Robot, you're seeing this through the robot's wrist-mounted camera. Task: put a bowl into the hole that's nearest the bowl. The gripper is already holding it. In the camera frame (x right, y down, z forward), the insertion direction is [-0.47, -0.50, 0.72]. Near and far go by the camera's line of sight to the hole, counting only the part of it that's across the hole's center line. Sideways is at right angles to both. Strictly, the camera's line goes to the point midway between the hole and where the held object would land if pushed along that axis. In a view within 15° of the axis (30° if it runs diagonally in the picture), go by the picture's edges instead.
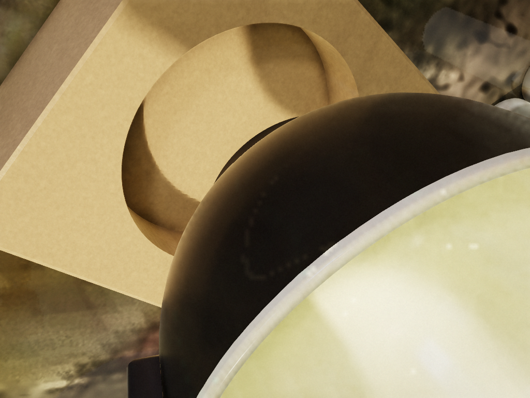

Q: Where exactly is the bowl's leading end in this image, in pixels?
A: [291, 194]
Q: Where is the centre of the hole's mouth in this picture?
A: [251, 154]
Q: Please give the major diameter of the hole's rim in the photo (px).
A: 267 px
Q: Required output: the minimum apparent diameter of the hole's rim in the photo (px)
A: 207 px
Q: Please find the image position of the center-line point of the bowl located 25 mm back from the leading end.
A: [336, 251]
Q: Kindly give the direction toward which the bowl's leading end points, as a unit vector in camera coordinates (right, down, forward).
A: [-0.42, -0.58, 0.69]
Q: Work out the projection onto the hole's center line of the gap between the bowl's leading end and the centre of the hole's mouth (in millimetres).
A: 39 mm
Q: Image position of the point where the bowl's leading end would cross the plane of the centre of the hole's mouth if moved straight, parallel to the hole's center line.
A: [231, 135]
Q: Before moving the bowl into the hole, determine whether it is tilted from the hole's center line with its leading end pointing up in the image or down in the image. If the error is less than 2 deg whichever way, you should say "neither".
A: up
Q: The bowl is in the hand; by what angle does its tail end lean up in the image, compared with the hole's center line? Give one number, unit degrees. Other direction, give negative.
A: -5
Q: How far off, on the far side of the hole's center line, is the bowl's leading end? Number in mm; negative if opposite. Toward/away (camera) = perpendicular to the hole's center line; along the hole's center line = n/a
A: -12
